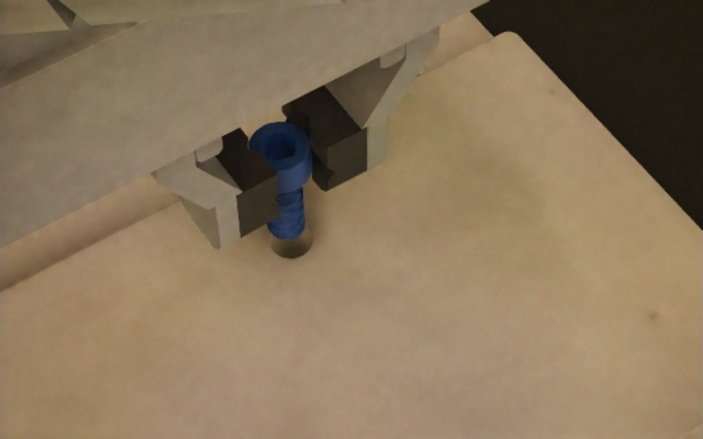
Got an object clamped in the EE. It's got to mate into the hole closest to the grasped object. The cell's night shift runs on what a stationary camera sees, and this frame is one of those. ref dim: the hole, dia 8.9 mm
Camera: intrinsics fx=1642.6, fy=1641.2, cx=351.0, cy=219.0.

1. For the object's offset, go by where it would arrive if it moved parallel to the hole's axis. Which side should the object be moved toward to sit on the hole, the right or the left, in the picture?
right
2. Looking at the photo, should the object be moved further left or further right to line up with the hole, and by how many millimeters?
Further right, 0.8 mm
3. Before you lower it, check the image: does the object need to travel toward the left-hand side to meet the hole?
No
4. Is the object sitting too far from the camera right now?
Yes
